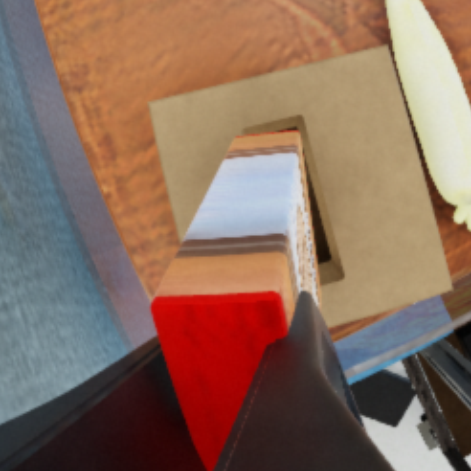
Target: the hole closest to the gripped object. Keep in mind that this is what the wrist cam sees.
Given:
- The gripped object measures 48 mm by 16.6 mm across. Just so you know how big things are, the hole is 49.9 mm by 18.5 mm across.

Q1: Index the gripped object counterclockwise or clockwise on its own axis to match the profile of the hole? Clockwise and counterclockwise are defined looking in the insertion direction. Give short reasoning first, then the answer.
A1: Across its leading end, its midline runs from [248, 222] to [311, 216]
Matched to the hole, that would run from [248, 226] to [310, 213]
So it's rolled about 7° clockwise
So: Counterclockwise
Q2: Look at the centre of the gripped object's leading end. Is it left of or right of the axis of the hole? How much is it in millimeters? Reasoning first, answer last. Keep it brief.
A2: Leading end at [279, 219], hole at [293, 205]
Gap along the axis ≈ 14.0 mm
Pushed straight in, it lands at [279, 216]
Its miss has a component of 13.8 px left
Scale that way ≈ 3.51 px/mm
Offset = 13.8 / 3.51 = 3.9 mm
So: 3.9 mm left
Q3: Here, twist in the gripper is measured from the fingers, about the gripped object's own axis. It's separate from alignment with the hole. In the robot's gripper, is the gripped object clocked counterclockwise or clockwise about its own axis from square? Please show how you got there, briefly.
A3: Across its leading end, its midline runs from [248, 222] to [311, 216]
Square in the fingers, that would run from [249, 227] to [310, 212]
So it's rolled about 9° clockwise
So: Clockwise
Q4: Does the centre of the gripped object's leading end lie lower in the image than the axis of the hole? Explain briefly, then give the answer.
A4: Leading end at [279, 219], hole at [293, 205]
Gap along the axis ≈ 14.0 mm
Pushed straight in, it lands at [279, 216]
Its miss has a component of 11.0 px down in the image
Scale that way ≈ 3.46 px/mm
Offset = 11.0 / 3.46 = 3.2 mm
So: Yes
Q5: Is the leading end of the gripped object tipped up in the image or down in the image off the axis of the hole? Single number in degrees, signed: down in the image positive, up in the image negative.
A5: -21
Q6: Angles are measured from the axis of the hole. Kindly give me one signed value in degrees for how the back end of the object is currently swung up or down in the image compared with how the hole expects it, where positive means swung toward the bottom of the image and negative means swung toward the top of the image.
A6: +21°
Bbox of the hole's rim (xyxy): [240, 113, 345, 295]
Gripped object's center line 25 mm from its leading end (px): [272, 267]
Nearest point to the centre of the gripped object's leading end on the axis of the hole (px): [294, 207]
